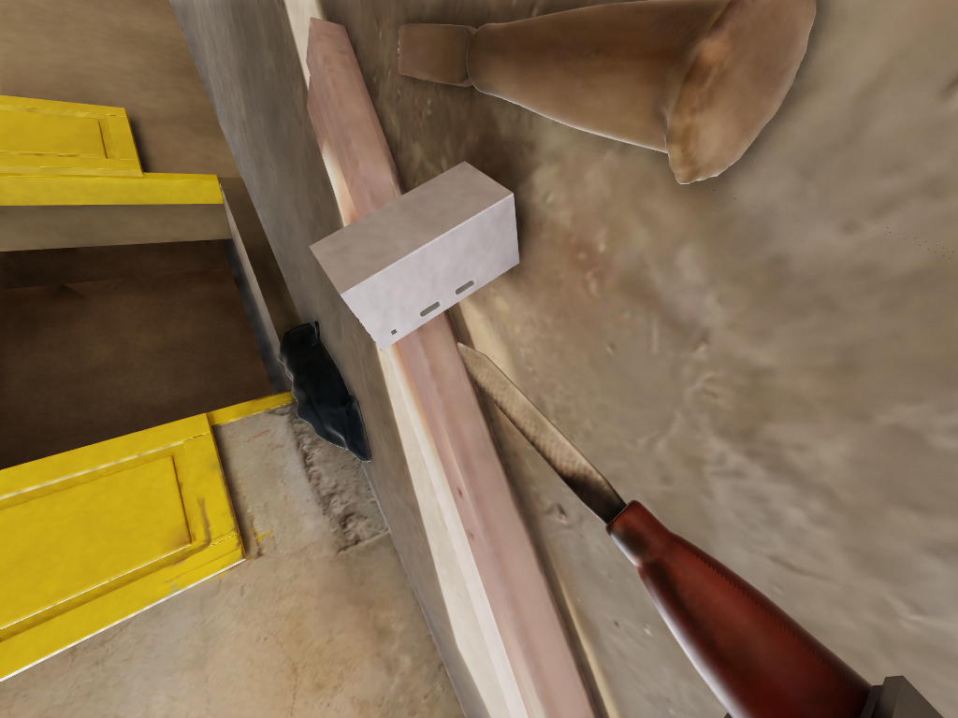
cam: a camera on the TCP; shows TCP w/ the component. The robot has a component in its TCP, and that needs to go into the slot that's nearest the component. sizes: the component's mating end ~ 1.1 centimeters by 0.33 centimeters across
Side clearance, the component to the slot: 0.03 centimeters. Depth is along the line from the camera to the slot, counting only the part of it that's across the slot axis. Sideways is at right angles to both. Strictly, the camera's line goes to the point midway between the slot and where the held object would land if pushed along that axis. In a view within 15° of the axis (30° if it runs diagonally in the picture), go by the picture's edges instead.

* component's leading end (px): (458, 343)
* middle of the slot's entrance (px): (430, 309)
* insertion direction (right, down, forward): [-0.56, -0.65, 0.51]
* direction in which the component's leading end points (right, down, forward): [-0.61, -0.64, 0.46]
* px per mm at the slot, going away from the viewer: 1.4
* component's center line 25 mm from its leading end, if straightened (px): (491, 382)
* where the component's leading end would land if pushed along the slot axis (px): (425, 305)

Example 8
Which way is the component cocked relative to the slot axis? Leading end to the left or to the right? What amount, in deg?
2.5° left

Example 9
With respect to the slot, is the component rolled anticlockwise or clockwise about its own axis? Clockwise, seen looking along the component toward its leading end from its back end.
anticlockwise

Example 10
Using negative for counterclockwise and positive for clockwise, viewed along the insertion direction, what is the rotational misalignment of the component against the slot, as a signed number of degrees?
-11.0°

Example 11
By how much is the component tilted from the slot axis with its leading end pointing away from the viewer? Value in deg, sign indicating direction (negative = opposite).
-2.9

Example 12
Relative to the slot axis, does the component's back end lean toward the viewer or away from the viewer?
away

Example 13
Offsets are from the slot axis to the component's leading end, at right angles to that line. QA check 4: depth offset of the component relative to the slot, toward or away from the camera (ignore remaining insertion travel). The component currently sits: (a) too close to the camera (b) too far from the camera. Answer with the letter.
a
